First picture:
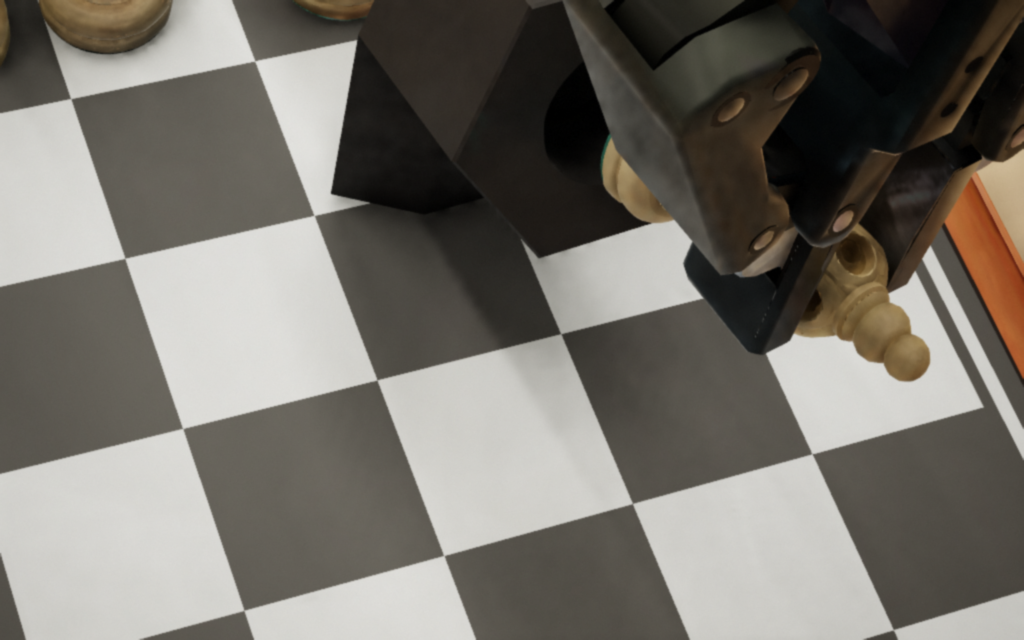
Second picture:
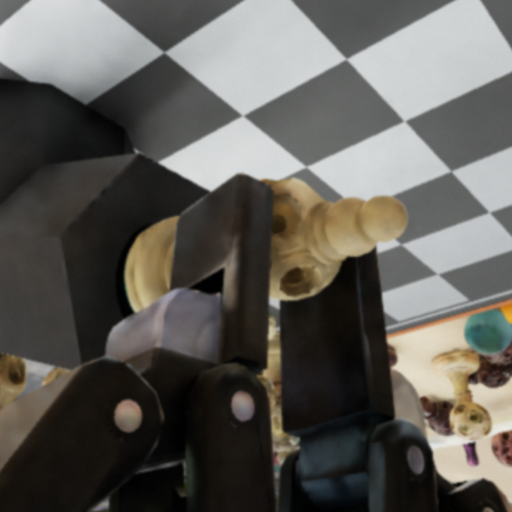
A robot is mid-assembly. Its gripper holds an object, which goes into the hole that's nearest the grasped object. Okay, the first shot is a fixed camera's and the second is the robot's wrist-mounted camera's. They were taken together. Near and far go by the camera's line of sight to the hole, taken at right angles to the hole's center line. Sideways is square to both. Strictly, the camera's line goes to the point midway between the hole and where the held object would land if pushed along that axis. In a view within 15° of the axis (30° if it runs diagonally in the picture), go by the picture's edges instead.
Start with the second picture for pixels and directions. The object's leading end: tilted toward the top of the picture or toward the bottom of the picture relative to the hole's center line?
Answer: down
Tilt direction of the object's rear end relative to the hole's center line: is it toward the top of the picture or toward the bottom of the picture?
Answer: up
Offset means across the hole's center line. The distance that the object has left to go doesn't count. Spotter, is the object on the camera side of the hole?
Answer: Yes
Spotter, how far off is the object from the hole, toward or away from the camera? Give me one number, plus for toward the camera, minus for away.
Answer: +3.8 mm
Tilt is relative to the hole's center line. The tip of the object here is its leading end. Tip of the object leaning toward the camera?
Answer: No
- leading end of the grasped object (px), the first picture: (658, 131)
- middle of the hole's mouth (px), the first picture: (616, 114)
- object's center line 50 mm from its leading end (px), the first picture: (852, 306)
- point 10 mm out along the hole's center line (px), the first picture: (641, 144)
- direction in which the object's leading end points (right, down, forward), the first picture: [-0.60, -0.61, 0.51]
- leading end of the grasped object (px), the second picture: (173, 279)
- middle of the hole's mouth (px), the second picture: (159, 277)
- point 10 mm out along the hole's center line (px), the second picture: (187, 279)
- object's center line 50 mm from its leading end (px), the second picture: (321, 231)
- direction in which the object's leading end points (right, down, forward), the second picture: [-0.54, 0.24, 0.81]
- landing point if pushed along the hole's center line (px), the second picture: (147, 278)
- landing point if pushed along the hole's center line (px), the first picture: (635, 103)
